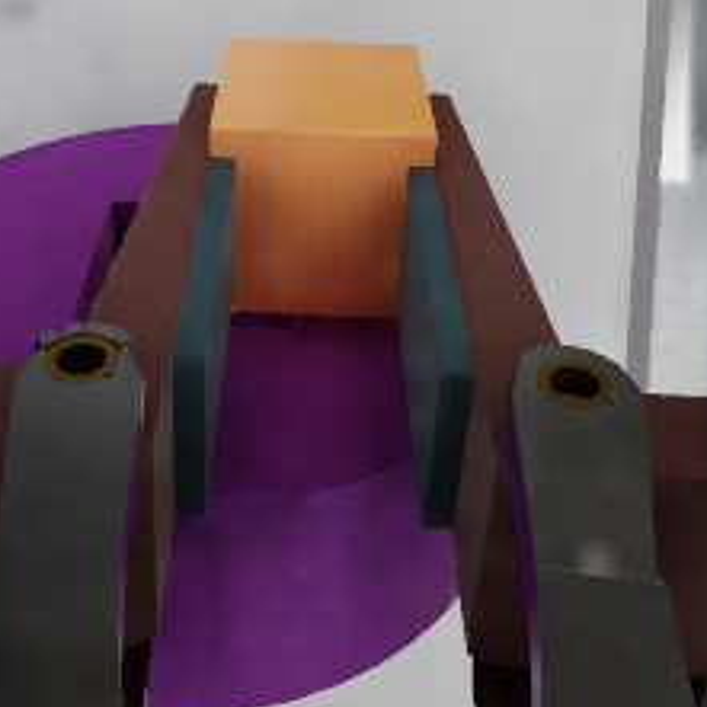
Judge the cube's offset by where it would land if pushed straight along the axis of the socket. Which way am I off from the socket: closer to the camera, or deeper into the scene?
Closer to the camera.
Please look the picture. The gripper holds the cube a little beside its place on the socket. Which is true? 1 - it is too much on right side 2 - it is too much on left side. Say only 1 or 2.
1
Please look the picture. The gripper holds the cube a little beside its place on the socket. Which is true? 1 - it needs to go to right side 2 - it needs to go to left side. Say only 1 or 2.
2
